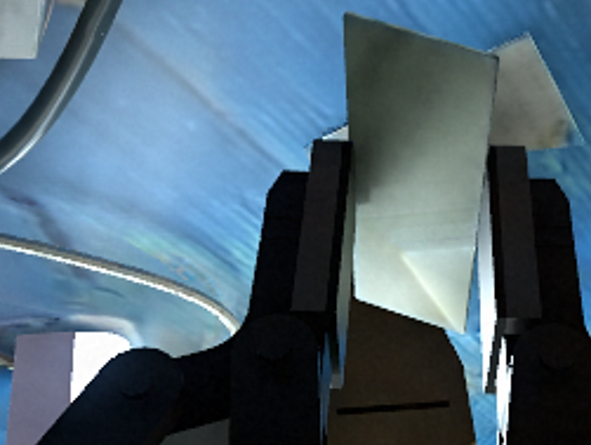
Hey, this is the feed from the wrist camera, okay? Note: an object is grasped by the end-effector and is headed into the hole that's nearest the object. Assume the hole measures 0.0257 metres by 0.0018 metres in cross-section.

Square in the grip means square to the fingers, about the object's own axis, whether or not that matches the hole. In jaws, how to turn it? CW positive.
-22°
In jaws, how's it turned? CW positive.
+22°
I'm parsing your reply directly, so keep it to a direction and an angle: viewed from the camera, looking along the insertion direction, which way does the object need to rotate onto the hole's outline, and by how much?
counterclockwise 29°
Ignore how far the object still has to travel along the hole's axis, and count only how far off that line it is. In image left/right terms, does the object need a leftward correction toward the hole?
Yes
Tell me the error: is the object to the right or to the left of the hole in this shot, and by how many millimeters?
To the right, 2.6 millimeters
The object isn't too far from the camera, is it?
Yes, it is.
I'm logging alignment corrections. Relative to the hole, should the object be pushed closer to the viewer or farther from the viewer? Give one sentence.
It should be pushed closer to the viewer.
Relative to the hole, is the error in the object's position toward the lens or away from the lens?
Away from the lens
